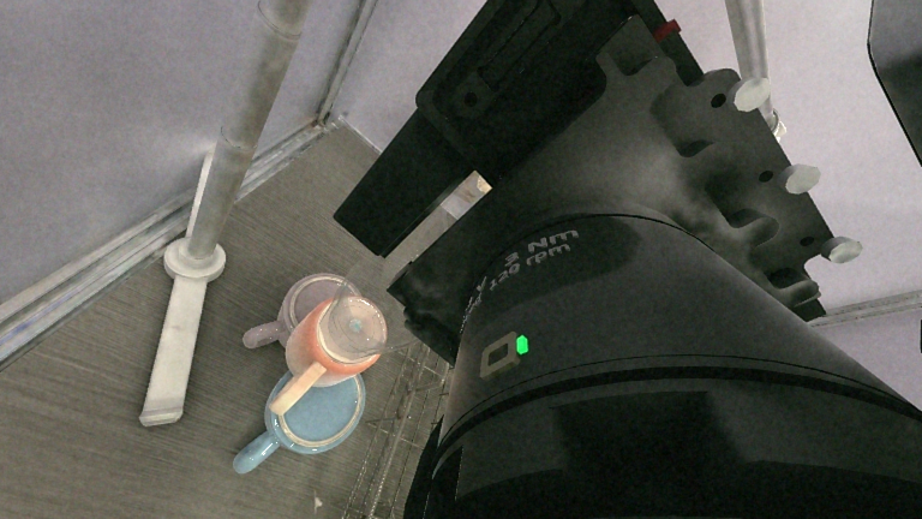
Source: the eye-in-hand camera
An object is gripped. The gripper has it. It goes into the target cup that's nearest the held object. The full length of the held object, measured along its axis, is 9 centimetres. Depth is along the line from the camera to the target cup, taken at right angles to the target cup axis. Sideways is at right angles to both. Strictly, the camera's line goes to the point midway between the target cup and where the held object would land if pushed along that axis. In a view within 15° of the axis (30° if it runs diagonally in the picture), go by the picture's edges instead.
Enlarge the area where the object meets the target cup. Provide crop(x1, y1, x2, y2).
crop(280, 210, 470, 400)
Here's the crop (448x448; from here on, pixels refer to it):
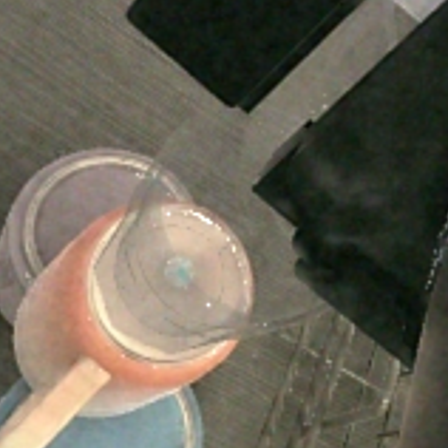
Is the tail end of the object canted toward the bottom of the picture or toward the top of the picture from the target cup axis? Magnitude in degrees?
1° down
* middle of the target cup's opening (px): (269, 207)
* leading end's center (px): (329, 193)
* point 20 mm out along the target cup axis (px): (297, 187)
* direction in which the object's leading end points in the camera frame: [-0.62, 0.39, 0.68]
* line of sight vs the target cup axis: 34°
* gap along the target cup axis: 32 mm
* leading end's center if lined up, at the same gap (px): (316, 173)
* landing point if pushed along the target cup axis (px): (281, 224)
